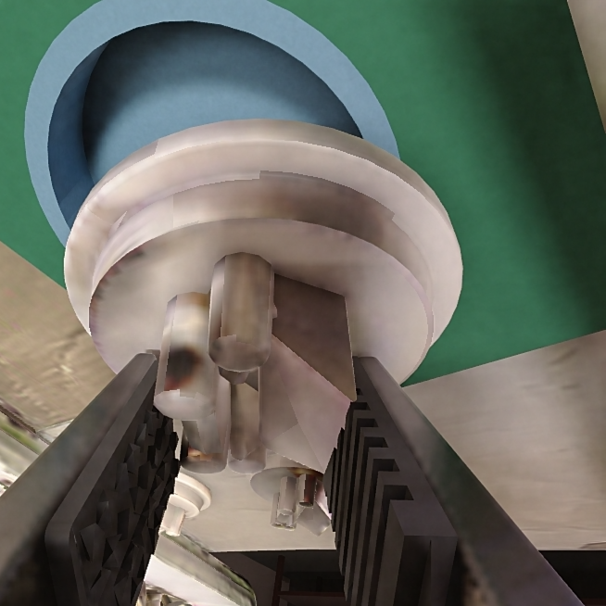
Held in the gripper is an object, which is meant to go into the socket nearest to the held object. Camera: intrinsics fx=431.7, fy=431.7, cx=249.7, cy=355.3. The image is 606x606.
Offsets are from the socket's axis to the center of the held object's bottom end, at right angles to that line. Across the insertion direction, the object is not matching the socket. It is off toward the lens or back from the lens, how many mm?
Toward the lens, 5 mm.
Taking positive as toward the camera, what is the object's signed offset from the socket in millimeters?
+5 mm
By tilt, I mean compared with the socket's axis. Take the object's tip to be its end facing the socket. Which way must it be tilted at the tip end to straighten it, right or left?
right
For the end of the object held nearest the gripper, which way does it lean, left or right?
right
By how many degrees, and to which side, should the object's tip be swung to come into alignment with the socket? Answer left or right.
9 degrees, right
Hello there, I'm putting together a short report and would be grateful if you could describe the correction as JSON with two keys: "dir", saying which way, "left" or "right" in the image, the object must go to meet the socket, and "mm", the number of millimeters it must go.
{"dir": "left", "mm": 15}
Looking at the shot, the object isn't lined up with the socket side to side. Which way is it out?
Right
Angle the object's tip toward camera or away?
away
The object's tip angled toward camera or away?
toward
